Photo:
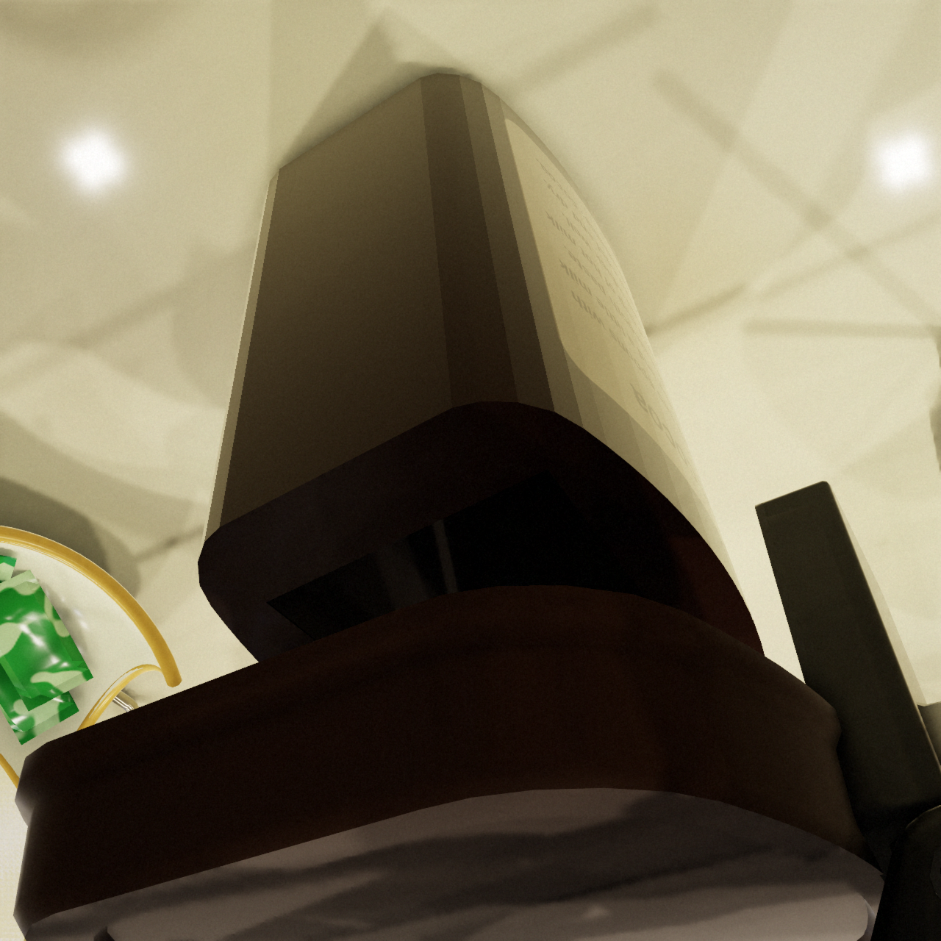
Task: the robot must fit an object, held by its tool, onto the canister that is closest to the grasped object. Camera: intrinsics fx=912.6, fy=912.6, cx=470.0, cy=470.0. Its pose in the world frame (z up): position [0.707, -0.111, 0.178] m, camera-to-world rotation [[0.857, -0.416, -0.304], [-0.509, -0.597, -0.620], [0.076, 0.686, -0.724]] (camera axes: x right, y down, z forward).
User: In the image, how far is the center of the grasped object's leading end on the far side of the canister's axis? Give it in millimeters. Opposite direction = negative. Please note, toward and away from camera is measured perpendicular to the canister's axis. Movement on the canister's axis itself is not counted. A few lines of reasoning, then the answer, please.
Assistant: Leading end at (532, 827), canister at (519, 657)
Gap along the axis ≈ 32.9 mm
Pushed straight on, it lands at (501, 590)
Its miss has a component of 69.4 px towards the camera
Scale that way ≈ 4.3 px/mm
Offset = 69.4 / 4.3 = 16.1 mm
Answer: -16.1
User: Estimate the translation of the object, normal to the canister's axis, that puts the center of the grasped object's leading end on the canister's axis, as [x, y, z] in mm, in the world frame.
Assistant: [-5.6, -15.2, 0.0]
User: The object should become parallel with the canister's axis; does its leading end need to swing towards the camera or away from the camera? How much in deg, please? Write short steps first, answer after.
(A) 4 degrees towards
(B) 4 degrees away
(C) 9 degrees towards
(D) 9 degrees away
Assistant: Leading end at (532, 827)
10 mm back along its center line: (545, 928)
If it were straight, that would be at (545, 923)
The difference has a component of 5.4 px away from the camera
At about 3.72 px/mm, that's 5.4 / 3.72 = 1.5 mm
Its tail end leans asin(1.5 / 10) = 9° that way, so its leading end points towards the camera
Answer: D
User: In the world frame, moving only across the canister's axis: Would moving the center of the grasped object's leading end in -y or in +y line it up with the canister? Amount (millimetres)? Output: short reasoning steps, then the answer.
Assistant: Move right ≈ 1.2 mm, along [0.91, -0.41, 0.00]
Move away from the camera ≈ 16.2 mm, along [-0.41, -0.91, 0.00]
y: 1.2 × -0.41 + 16.2 × -0.91 = -15.2 mm
Answer: 15.2 mm -y
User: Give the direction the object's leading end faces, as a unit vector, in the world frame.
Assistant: [0.06, 0.13, -0.99]
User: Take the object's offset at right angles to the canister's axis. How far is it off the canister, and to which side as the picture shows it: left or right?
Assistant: 1.2 mm to the left
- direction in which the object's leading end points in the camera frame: [-0.09, -0.78, 0.62]
